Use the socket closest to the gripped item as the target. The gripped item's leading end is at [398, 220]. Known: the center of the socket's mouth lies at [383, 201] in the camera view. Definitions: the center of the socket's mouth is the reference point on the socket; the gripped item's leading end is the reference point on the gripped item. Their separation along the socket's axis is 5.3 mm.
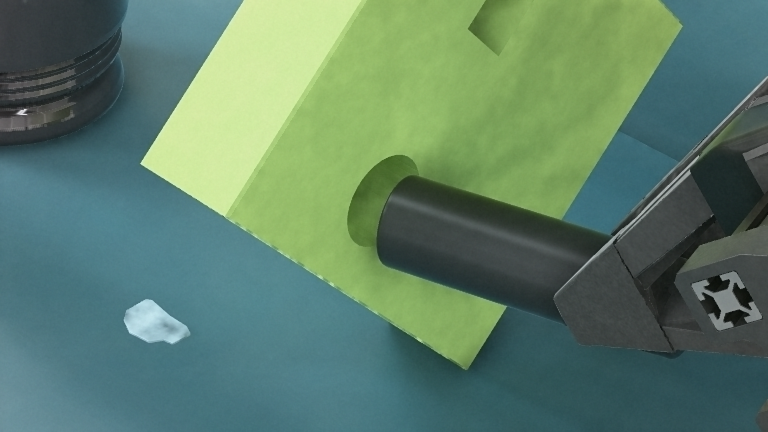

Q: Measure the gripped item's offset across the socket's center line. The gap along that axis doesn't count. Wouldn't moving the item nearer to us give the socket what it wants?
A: Yes
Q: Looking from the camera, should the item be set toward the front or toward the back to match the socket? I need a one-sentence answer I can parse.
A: It should be set toward the front.
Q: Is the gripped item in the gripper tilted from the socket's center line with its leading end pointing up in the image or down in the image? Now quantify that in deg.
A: down, 11.8°
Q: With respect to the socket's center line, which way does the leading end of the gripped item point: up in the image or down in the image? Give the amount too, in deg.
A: down, 11.8°
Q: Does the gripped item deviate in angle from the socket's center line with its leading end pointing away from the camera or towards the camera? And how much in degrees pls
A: towards, 9.8°
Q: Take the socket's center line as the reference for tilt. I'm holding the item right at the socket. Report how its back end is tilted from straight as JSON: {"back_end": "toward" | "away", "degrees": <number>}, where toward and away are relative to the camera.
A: {"back_end": "away", "degrees": 9.8}
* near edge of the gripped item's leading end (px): [381, 208]
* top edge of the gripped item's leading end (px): [414, 174]
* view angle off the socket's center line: 55.1°
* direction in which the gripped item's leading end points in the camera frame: [-0.87, -0.28, 0.41]
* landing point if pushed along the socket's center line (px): [382, 210]
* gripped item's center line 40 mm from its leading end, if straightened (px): [528, 296]
